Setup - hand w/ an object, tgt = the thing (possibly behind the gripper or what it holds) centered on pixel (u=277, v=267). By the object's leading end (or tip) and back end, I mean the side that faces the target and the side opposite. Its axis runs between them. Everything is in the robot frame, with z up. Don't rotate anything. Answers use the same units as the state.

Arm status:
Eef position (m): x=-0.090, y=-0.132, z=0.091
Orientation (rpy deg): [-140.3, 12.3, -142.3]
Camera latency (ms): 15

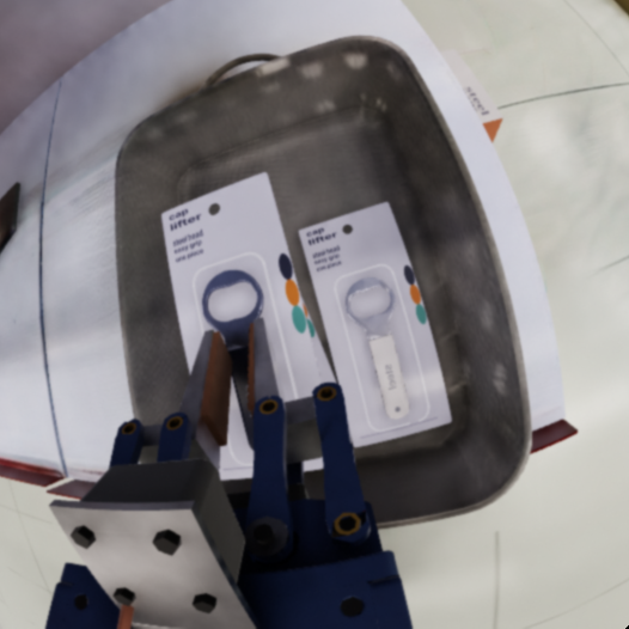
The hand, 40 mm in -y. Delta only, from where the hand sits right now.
x=0.000, y=-0.040, z=0.000
